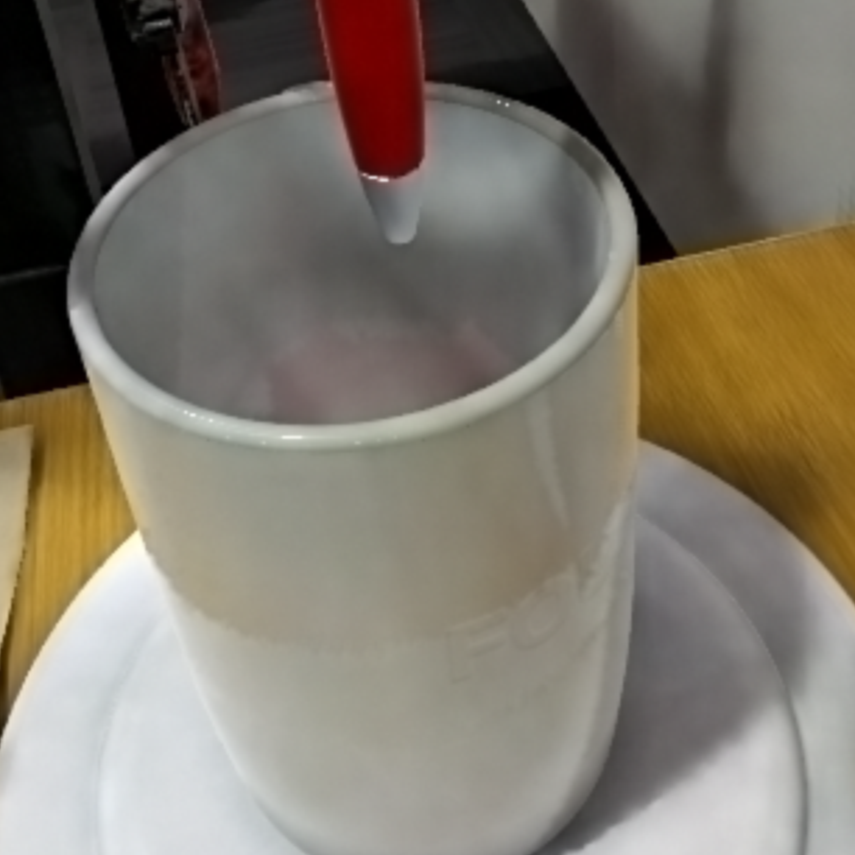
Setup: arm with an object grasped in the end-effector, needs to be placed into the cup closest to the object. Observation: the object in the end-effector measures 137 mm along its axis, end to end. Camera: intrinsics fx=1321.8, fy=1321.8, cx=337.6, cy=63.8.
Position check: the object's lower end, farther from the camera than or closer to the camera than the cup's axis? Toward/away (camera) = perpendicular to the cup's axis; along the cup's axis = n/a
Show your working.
Bottom at (400, 236), cup at (347, 228)
Gap along the axis ≈ 3.8 mm
Pushed straight in, it lands at (403, 256)
Its miss has a component of 35.9 px closer to the camera
Scale that way ≈ 3.99 px/mm
Offset = 35.9 / 3.99 = 9.0 mm
=> closer
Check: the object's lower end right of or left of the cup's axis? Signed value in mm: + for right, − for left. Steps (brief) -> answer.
Bottom at (400, 236), cup at (347, 228)
Gap along the axis ≈ 3.8 mm
Pushed straight in, it lands at (403, 256)
Its miss has a component of 51.2 px right
Scale that way ≈ 6.44 px/mm
Offset = 51.2 / 6.44 = 8.0 mm
=> 8.0
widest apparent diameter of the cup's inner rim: 526 px
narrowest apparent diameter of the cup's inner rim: 326 px
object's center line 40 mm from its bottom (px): (367, 5)
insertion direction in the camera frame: [0.13, 0.86, 0.50]
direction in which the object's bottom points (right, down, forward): [0.14, 0.85, 0.51]
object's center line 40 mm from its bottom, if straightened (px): (370, 3)
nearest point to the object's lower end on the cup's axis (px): (344, 208)
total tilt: 1°
